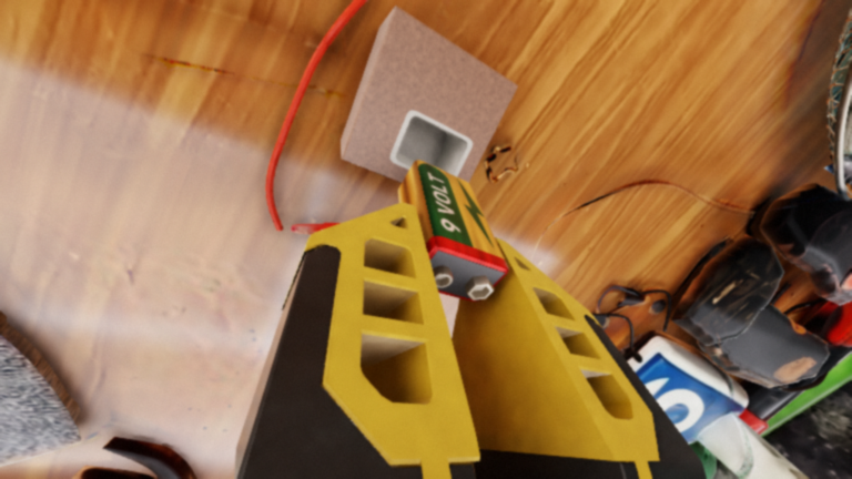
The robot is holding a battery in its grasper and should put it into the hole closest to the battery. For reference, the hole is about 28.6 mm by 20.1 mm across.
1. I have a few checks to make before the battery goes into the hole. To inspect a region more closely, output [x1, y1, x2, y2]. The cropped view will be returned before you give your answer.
[310, 70, 600, 360]
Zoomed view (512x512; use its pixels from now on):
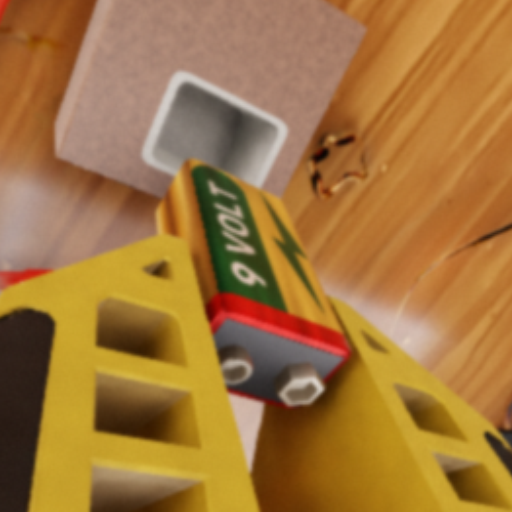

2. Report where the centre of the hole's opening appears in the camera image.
[216, 142]

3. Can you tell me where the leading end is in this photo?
[219, 208]

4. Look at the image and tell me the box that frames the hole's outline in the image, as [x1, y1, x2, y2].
[148, 77, 282, 199]

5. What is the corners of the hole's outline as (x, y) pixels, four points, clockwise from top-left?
[182, 77], [282, 127], [246, 199], [148, 158]

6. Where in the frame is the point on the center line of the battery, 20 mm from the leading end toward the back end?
[235, 264]

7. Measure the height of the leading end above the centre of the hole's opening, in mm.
24

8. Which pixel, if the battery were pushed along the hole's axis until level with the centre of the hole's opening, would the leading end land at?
[193, 179]

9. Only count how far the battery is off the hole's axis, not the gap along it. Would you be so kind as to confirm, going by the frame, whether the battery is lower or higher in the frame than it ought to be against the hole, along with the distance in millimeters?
Lower, 9 mm

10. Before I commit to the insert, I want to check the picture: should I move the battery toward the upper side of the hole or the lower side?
Move it toward the upper side in the picture.

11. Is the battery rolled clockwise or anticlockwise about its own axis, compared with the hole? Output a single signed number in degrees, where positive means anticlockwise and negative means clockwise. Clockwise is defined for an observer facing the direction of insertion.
-1

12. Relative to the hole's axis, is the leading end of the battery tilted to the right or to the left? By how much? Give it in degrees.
7° right

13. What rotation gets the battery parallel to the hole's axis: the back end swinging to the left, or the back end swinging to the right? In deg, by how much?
7° right

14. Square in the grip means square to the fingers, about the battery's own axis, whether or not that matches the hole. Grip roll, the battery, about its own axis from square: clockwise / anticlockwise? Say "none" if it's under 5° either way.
none

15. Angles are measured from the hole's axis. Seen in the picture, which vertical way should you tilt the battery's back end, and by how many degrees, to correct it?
Up, 13°
